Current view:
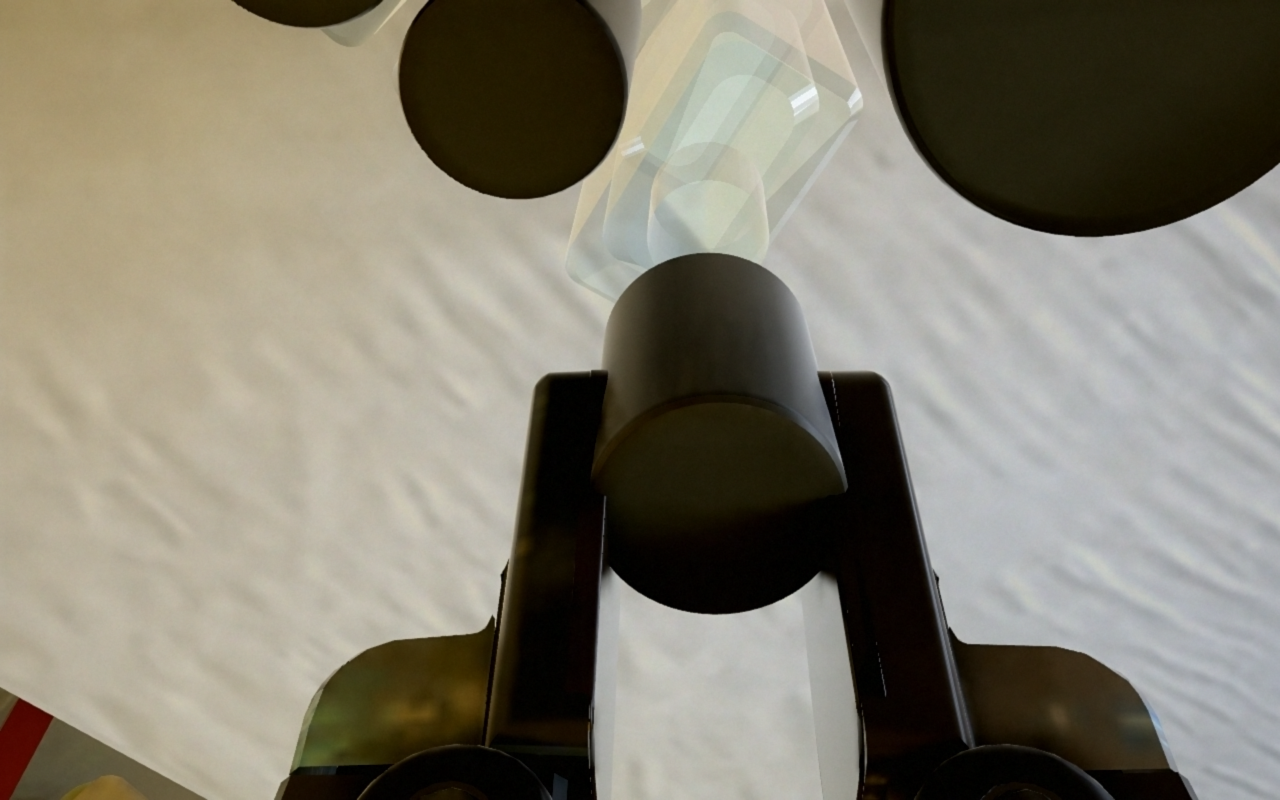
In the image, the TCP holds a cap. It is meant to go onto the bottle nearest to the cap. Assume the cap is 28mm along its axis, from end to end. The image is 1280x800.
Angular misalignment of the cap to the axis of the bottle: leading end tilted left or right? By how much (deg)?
Left, 2 deg
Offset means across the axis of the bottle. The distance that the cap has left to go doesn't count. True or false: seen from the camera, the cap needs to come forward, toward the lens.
True
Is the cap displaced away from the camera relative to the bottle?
Yes
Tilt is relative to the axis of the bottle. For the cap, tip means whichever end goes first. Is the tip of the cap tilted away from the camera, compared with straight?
Yes
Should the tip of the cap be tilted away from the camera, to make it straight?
No
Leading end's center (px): (706, 348)
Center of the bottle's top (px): (707, 238)
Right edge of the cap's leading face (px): (809, 346)
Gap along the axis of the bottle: 14.8 mm
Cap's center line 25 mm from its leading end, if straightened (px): (707, 508)
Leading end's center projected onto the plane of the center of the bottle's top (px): (705, 280)
